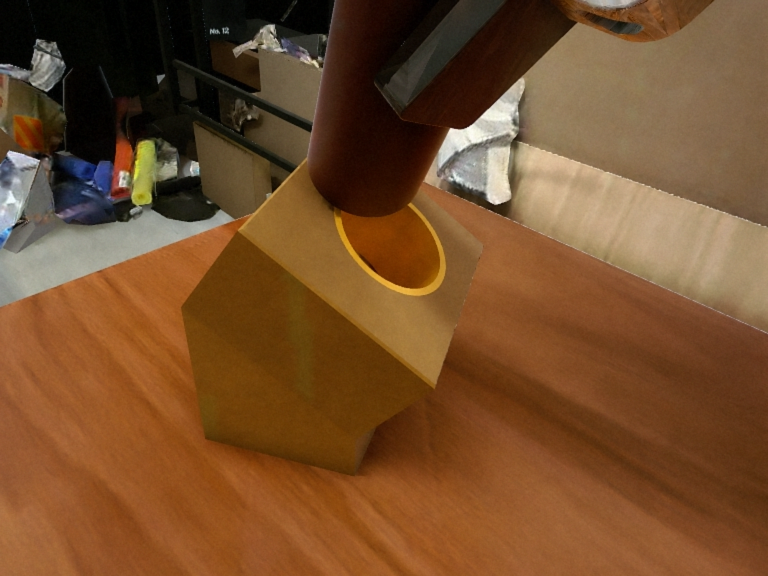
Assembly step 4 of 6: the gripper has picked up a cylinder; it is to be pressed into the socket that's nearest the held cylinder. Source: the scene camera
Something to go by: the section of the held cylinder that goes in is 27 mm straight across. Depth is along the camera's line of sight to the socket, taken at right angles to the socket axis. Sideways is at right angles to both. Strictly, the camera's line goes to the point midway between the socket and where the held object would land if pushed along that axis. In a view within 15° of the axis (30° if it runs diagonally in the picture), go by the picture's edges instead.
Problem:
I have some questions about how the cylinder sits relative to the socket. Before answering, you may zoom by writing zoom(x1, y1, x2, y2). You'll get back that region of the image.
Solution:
zoom(230, 0, 630, 400)
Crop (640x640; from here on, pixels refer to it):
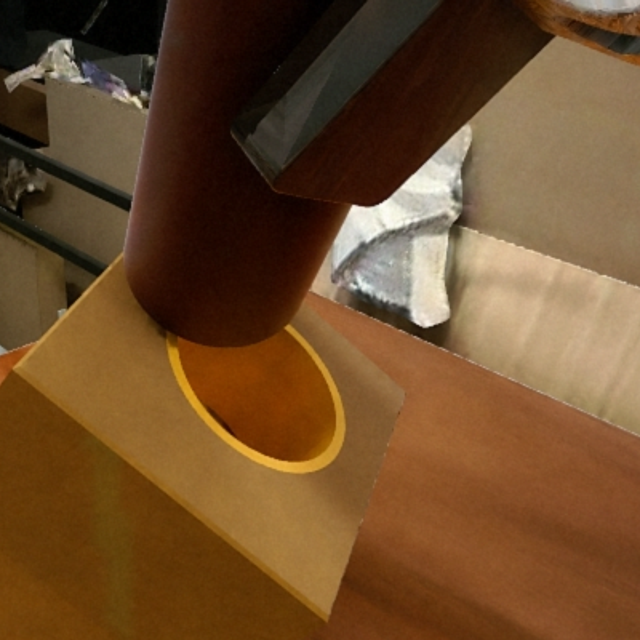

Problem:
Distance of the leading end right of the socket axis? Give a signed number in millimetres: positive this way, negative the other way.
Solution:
-15.9

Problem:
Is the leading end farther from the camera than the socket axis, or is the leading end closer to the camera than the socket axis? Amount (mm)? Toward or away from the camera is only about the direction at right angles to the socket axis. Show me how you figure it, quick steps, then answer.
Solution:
Leading end at (216, 265), socket at (260, 378)
Gap along the axis ≈ 7.0 mm
Pushed straight in, it lands at (190, 295)
Its miss has a component of 10.9 px farther from the camera
Scale that way ≈ 3.9 px/mm
Offset = 10.9 / 3.9 = 2.8 mm
So: Farther, 2.8 mm

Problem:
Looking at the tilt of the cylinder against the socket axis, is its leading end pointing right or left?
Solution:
Right

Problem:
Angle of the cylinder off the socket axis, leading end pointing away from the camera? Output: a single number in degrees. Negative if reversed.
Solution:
25

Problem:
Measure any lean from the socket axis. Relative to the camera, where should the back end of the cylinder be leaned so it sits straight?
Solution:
Away from the camera

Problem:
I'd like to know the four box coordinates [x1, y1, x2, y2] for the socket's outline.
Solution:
[177, 300, 335, 462]

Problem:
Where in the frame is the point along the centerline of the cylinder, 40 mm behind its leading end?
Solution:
(287, 61)

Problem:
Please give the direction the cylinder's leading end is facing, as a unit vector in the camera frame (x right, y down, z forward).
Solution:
[-0.22, 0.37, 0.90]
